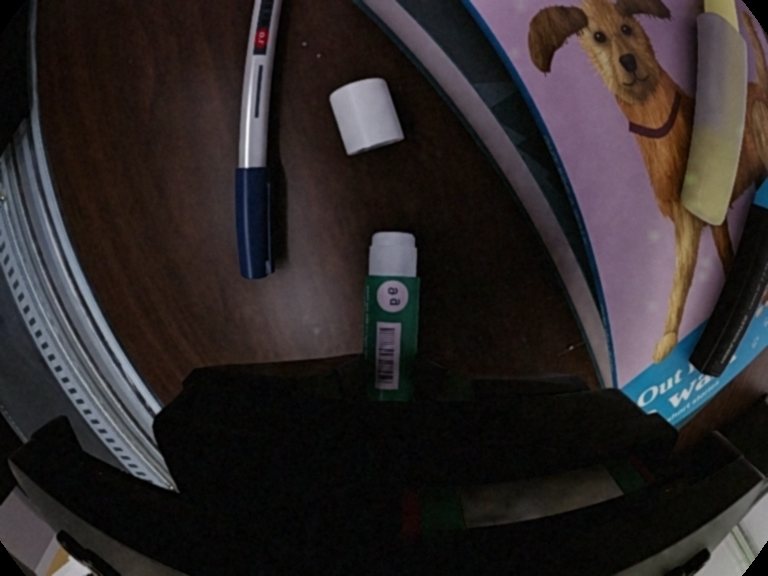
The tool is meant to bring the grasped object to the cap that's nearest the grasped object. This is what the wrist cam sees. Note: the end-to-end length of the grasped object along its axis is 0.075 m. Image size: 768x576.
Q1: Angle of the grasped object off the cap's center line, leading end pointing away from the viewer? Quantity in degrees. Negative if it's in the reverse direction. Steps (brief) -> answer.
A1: If it were straight, the grasped object would be seen about 103° from end-on
It's seen about 82° from end-on
Its rear end leans 103 - 82 = 21° toward the viewer, so its leading end points away from the viewer
=> +21
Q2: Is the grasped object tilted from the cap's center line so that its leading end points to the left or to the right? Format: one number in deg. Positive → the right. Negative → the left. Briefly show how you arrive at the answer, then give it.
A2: Leading end at (393, 234)
50 mm back along its center line: (388, 375)
If it were straight, that would be at (427, 349)
The difference has a component of 40.6 px to the left
At about 2.59 px/mm, that's 40.6 / 2.59 = 15.7 mm
Its rear end leans asin(15.7 / 50) = 18° that way, so its leading end points to the right
=> +18
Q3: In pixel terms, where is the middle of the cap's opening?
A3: (376, 146)
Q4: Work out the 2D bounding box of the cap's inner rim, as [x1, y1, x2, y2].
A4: [352, 139, 400, 154]
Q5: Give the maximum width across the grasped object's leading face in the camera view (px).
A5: 42
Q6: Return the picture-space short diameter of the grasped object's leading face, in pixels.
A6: 6
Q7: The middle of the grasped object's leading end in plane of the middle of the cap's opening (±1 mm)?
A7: no
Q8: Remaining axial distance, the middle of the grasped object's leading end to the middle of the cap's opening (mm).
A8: 31.0 mm
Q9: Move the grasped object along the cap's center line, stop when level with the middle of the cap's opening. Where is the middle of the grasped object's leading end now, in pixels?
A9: (367, 149)
